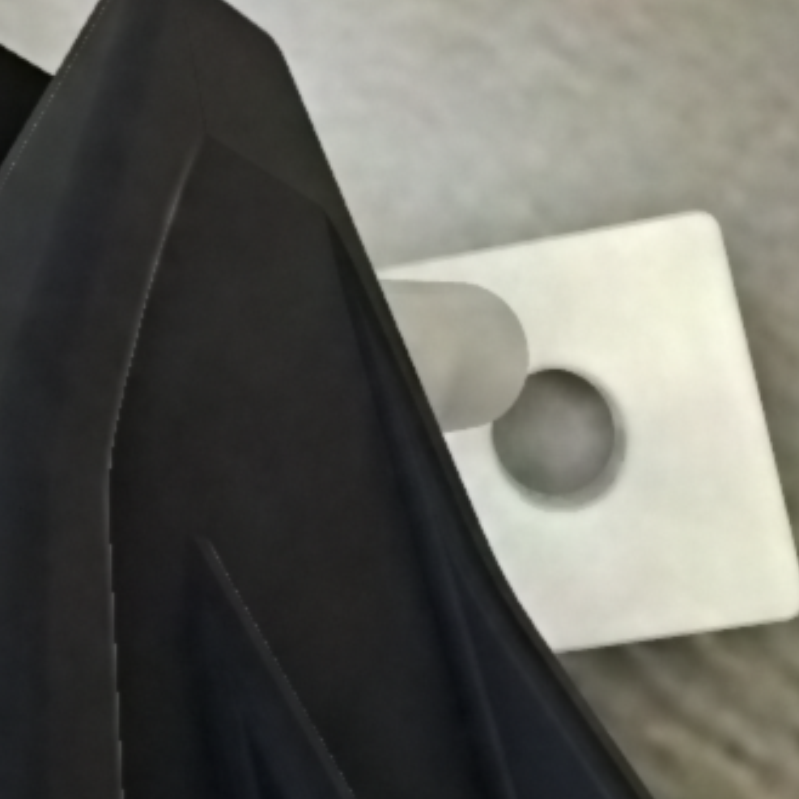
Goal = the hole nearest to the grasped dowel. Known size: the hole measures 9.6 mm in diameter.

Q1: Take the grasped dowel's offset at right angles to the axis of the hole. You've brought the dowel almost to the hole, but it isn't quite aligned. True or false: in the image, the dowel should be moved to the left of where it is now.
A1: False
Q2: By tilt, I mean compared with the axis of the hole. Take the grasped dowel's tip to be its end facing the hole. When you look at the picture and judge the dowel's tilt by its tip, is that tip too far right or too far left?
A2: The tip is too far right.
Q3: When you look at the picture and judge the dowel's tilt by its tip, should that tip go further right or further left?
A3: The tip should go further left.
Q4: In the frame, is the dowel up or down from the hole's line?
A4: It's up from the line in the frame.
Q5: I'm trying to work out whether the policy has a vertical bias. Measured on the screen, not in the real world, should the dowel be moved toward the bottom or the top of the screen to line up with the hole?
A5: Bottom
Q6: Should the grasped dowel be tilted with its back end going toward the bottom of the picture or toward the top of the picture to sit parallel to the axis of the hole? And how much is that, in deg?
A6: up, 1°
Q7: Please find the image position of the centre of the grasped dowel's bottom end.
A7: (461, 354)
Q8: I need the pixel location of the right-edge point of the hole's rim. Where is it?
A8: (630, 438)
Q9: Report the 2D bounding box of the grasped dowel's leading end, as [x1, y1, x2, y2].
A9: [395, 282, 530, 427]
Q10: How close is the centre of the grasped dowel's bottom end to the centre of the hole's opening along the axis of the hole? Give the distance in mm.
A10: Unclear from nearly end-on: probably 16 to 32 mm. A look from the side would settle it.
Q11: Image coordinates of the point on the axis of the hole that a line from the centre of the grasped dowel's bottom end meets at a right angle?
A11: (570, 452)
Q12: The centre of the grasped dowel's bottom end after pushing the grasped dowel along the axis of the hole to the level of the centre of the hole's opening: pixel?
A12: (466, 355)
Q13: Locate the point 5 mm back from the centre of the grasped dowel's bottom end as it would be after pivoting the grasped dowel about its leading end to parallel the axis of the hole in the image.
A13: (460, 354)
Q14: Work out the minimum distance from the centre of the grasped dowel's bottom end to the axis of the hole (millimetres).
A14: 9 mm
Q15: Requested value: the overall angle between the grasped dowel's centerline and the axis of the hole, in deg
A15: 17°
